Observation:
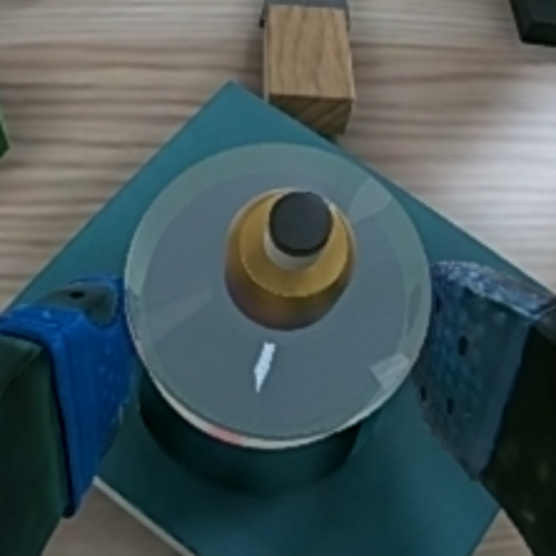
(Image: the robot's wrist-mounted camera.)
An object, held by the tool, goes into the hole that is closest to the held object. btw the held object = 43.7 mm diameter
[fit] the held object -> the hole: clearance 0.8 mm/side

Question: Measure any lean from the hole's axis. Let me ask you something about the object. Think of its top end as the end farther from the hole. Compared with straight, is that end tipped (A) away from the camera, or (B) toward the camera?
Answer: B
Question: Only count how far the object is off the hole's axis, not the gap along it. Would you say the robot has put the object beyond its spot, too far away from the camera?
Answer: Yes
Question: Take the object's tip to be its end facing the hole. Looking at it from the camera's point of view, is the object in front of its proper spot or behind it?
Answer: behind
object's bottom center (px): [269, 316]
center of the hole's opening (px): [260, 365]
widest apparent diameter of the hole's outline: 256 px
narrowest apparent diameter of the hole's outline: 241 px
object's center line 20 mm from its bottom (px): [279, 285]
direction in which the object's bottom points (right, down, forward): [0.01, 0.29, 0.96]
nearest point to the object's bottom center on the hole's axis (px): [265, 347]
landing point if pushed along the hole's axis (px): [264, 336]
